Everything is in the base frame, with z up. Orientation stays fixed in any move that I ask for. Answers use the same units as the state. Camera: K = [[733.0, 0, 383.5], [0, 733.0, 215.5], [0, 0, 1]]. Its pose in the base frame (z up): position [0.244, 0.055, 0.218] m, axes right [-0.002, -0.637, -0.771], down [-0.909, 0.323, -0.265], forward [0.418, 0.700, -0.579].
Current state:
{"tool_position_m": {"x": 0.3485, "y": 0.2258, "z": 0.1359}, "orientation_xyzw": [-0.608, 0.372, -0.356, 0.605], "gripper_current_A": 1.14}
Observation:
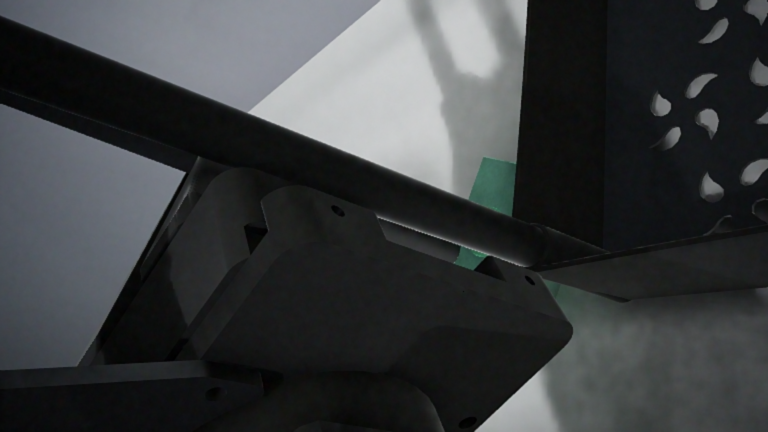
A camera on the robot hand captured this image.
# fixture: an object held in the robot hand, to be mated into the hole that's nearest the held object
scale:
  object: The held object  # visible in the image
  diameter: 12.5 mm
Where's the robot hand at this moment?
{"x": 0.3485, "y": 0.2258, "z": 0.1359}
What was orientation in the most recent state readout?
[-0.608, 0.372, -0.356, 0.605]
